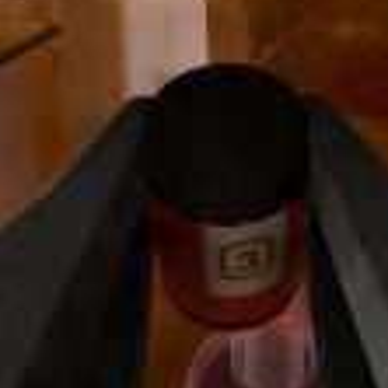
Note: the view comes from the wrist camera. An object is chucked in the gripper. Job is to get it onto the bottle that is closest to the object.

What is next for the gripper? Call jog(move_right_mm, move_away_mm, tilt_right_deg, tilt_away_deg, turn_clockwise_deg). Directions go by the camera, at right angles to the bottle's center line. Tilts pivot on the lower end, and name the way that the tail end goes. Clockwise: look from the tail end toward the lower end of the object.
jog(6.2, 0.4, -1, 23, 0)

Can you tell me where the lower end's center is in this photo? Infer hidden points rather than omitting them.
[230, 260]

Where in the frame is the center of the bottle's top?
[272, 303]

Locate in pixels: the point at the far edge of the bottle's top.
[270, 275]

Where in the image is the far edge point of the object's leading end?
[230, 197]

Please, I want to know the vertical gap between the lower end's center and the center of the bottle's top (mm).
8.1

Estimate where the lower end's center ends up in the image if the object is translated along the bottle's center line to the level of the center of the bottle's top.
[231, 305]

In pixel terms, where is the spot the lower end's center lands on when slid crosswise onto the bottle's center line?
[271, 258]
